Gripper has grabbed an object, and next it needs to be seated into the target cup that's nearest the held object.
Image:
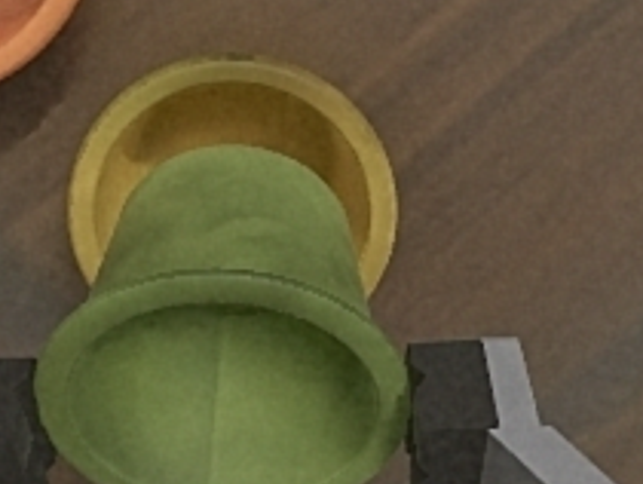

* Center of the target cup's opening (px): (231, 220)
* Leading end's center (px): (233, 236)
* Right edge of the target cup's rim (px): (370, 231)
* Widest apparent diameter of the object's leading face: 230 px
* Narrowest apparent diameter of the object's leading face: 177 px
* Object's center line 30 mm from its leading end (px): (225, 376)
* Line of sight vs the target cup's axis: 19.3°
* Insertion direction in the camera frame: [0.00, -0.42, 0.91]
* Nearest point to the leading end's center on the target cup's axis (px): (229, 238)
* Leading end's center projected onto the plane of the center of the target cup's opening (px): (235, 219)
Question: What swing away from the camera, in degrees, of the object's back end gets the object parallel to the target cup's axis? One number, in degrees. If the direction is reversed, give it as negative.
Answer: -19.5
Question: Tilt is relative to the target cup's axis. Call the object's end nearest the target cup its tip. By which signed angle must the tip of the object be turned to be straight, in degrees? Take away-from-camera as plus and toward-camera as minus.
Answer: +19.5°
